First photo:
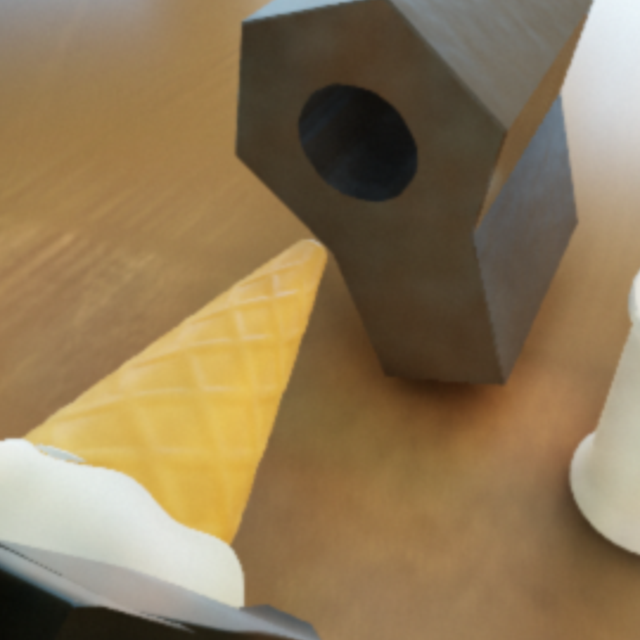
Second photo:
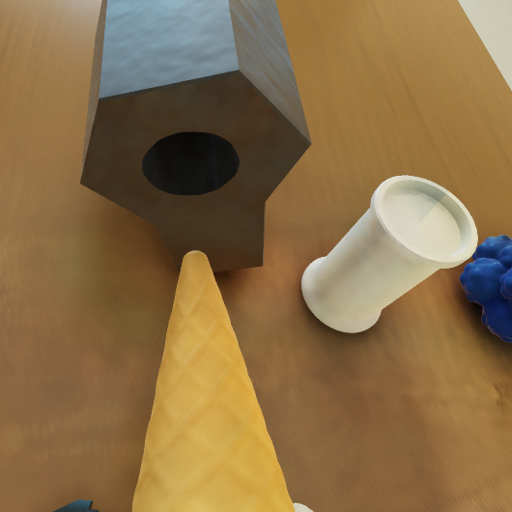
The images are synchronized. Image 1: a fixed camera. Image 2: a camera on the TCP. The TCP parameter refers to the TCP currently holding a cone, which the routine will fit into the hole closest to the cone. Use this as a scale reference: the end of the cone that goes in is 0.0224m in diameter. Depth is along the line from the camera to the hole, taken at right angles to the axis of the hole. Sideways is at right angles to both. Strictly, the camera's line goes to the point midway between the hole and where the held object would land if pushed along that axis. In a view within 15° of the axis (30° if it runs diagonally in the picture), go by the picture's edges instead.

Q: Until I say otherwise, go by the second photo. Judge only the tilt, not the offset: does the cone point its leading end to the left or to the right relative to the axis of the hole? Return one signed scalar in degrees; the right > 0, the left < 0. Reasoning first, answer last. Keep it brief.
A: Leading end at (194, 252)
50 mm back along its center line: (210, 498)
If it were straight, that would be at (209, 497)
The difference has a component of 1.8 px to the right
At about 5.6 px/mm, that's 1.8 / 5.6 = 0.3 mm
Its tail end leans asin(0.3 / 50) = 0° that way
Answer: 0
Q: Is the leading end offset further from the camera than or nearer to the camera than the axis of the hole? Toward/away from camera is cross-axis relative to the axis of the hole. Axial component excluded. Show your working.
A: The second photo: leading end at (194, 252), hole at (190, 166)
The first photo: leading end at (315, 247), hole at (356, 145)
Let g be the gap along the axis, d the offset away from the second photo's camera, and s the offset to the right in the second photo
s ≈ -0.2 mm
In the second photo it looks 19.9 mm out along the axis: 0.76 g + 0.65 d = 19.9
In the first photo it looks 6.4 mm across the axis (right is positive): 0.73 d + 0.68 s = 6.4
Solving: g = 18.5 mm, d = 9.0 mm
Answer: Further
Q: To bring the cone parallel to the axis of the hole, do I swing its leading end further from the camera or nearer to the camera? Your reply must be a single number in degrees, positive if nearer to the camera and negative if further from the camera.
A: -4
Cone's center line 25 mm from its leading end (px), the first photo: (235, 355)
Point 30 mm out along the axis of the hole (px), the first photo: (266, 242)
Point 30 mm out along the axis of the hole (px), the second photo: (197, 278)
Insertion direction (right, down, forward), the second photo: [-0.02, -0.84, 0.53]
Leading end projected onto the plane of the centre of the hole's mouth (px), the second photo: (191, 189)
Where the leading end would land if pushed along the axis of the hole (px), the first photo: (365, 188)
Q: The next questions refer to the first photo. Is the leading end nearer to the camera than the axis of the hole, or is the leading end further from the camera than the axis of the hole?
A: Further
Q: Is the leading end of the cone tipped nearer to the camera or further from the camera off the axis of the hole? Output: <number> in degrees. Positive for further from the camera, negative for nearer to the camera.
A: -2
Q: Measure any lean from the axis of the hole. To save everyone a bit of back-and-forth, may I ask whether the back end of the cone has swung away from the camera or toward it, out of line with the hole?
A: Away
